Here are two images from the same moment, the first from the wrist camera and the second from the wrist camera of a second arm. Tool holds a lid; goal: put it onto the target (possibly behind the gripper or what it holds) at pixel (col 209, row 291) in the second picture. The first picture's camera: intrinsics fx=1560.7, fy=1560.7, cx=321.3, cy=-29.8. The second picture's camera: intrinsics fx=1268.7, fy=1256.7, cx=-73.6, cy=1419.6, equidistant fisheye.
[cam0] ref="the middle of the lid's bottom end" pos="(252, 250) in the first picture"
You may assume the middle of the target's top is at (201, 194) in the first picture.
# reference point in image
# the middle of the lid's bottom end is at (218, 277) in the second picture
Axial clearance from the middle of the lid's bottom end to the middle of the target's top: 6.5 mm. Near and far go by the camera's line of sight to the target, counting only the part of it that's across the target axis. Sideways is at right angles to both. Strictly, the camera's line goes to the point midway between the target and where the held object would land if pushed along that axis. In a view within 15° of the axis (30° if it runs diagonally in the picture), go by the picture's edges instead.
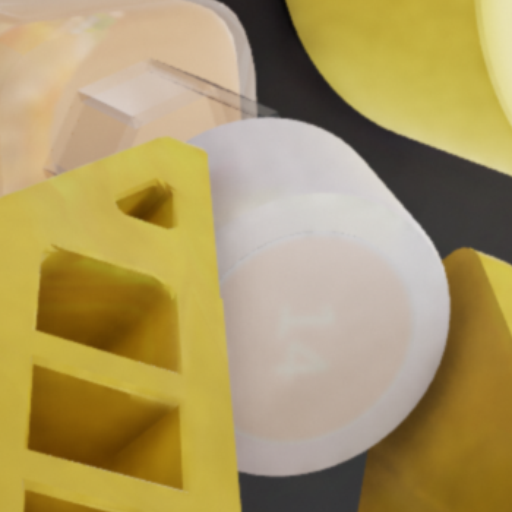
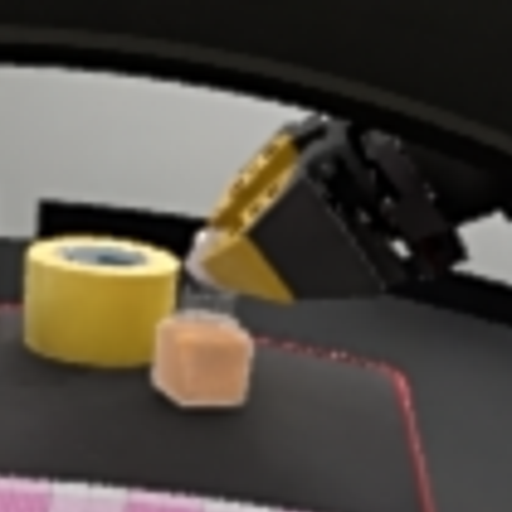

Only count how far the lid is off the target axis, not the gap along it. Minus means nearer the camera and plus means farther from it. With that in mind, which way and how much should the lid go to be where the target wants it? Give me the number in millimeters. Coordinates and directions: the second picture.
-4.2 mm
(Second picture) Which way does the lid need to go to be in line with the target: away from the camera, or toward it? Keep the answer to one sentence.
It needs to go toward the camera.
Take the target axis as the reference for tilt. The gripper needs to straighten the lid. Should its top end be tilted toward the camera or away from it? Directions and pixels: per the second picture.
away
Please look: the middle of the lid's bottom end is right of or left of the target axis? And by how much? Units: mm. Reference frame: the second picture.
right, 3.0 mm
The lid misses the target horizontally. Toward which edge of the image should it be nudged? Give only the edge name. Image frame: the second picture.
left
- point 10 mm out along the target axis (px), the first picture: (246, 218)
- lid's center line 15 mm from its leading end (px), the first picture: (294, 321)
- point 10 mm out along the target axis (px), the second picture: (212, 271)
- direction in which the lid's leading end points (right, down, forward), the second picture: [-0.18, 0.20, 0.96]
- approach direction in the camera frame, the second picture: [0.02, 0.37, 0.93]
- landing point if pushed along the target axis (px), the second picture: (217, 290)
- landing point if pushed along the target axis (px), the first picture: (222, 233)
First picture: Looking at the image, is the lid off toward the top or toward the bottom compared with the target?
It's off toward the bottom of the image.
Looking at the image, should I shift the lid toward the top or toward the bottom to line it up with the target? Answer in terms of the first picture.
Shift it toward the top of the image.
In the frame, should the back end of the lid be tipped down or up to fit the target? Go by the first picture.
up
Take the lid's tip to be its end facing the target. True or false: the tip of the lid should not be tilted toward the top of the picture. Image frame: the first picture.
True
